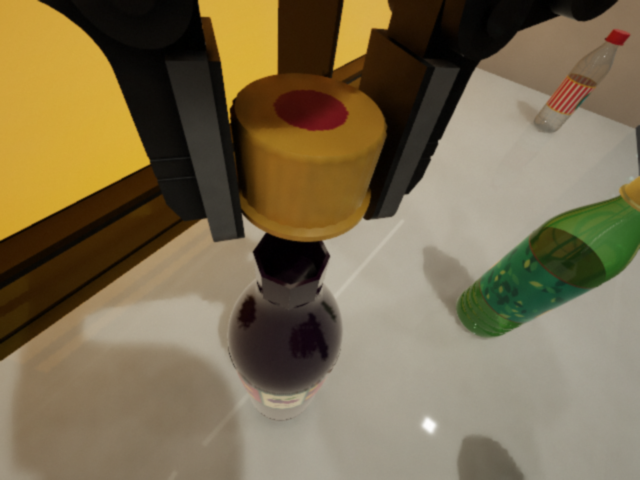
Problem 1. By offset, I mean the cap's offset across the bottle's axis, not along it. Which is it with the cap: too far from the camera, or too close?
Too close to the camera, 2.2 mm.
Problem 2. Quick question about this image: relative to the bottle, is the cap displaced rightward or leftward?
It's displaced rightward.
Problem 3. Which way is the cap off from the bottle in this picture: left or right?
right
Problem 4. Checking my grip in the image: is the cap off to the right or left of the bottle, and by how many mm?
Right, 1.2 mm
